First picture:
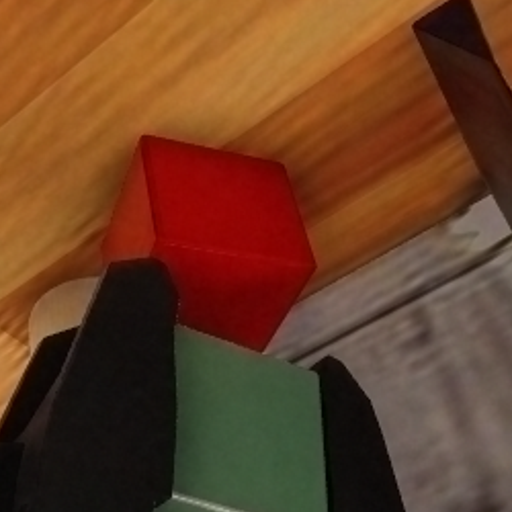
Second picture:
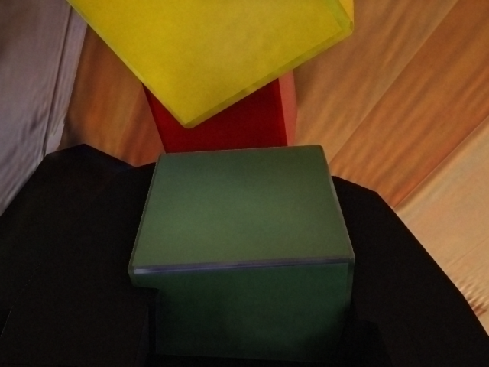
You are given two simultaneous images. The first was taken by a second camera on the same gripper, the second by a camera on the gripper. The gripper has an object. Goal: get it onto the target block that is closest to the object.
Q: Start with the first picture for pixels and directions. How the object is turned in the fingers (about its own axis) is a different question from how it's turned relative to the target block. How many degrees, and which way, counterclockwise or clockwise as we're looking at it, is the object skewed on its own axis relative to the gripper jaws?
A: 9.8 degrees counterclockwise
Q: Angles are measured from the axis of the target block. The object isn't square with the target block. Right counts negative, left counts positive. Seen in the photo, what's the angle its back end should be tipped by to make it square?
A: -10.2°
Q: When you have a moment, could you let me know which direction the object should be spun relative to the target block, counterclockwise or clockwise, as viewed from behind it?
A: Counterclockwise
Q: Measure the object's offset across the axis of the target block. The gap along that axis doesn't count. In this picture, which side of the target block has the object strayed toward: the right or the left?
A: It has strayed toward the left.
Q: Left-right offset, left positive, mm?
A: 5.9 mm
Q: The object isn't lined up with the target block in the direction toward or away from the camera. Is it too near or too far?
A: Too near
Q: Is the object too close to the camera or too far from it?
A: Too close
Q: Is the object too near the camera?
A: Yes
